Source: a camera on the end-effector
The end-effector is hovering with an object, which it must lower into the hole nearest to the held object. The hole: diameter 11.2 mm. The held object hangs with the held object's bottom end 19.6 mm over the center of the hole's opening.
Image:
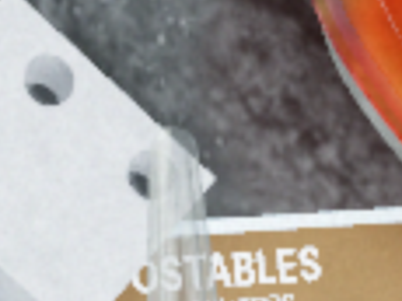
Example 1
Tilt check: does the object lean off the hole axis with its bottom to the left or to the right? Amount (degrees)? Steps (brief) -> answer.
Bottom at (173,151)
50 mm back along its center line: (177,217)
If it were straight, that would be at (246,70)
The difference has a component of 57.8 px to the left
At about 5.71 px/mm, that's 57.8 / 5.71 = 10.1 mm
Its upper end leans asin(10.1 / 50) = 12° that way, so its bottom points to the right
=> Right, 12°

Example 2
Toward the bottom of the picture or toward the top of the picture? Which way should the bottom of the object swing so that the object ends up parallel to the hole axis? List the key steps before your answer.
Bottom at (173,151)
50 mm back along its center line: (177,217)
If it were straight, that would be at (246,70)
The difference has a component of 138.9 px toward the bottom of the picture
At about 5.98 px/mm, that's 138.9 / 5.98 = 23.2 mm
Its upper end leans asin(23.2 / 50) = 28° that way, so its bottom points toward the top of the picture
=> Down

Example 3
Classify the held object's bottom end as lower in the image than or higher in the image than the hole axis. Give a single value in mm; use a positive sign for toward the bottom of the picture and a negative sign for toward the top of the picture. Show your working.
Bottom at (173,151), hole at (152,174)
Gap along the axis ≈ 19.6 mm
Pushed straight in, it lands at (151,175)
Its miss has a component of 1.0 px toward the bottom of the picture
Scale that way ≈ 4.55 px/mm
Offset = 1.0 / 4.55 = 0.2 mm
=> +0.2

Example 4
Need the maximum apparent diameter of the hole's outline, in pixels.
52 px

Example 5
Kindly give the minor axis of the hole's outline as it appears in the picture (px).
48 px

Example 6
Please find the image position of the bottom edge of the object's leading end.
(173,175)

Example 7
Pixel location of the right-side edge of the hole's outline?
(176,175)

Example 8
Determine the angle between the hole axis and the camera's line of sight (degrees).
19°

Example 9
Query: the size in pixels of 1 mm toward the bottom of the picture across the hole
4.5

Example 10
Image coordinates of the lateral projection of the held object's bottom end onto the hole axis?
(173,150)
